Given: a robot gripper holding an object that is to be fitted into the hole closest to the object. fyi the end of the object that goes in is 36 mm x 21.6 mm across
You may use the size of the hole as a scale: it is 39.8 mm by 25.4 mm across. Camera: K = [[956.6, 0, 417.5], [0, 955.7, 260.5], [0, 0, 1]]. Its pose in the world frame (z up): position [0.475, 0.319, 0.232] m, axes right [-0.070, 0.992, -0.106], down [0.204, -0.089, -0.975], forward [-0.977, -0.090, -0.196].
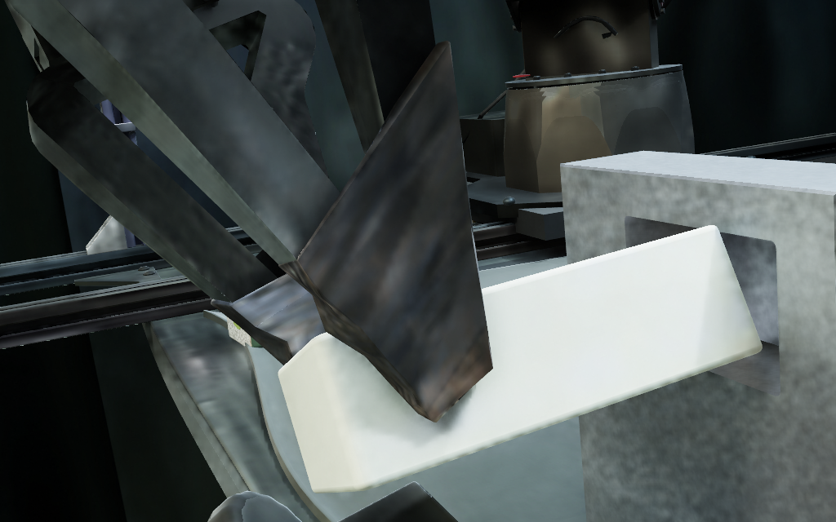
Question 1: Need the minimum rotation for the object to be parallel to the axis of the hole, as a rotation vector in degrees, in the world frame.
[-3, -2, -1]

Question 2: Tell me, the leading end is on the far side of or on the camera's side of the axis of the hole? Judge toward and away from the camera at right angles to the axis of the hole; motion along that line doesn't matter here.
Far side

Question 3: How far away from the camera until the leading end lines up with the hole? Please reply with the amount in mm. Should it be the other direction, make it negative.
-2.0

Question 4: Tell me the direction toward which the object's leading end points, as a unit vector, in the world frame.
[-0.48, 0.88, 0.06]

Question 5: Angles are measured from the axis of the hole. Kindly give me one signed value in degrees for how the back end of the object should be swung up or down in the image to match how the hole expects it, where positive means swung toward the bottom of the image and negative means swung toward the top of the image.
-4°

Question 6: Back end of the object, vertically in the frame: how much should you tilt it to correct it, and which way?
4°, up

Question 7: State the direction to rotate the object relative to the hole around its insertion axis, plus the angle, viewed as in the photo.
clockwise, 23°

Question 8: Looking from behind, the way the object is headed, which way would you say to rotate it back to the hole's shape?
Clockwise.

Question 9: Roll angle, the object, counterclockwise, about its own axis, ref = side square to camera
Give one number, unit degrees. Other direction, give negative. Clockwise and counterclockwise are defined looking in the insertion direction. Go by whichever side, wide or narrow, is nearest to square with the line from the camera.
1

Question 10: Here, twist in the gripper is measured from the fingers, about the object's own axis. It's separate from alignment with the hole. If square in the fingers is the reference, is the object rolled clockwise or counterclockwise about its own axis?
Counterclockwise
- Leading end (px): (682, 306)
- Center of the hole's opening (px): (695, 298)
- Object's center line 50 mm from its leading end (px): (429, 386)
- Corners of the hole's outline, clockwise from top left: (624, 215), (776, 241), (780, 398), (631, 342)
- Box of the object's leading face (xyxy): [612, 221, 769, 379]
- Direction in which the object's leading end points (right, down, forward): [0.90, -0.23, 0.38]
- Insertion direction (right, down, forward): [0.92, -0.17, 0.36]
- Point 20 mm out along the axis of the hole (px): (598, 320)
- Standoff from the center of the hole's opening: 1.5 mm
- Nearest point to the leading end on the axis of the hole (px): (688, 299)
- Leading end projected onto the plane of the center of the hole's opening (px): (689, 305)
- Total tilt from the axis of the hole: 4 deg
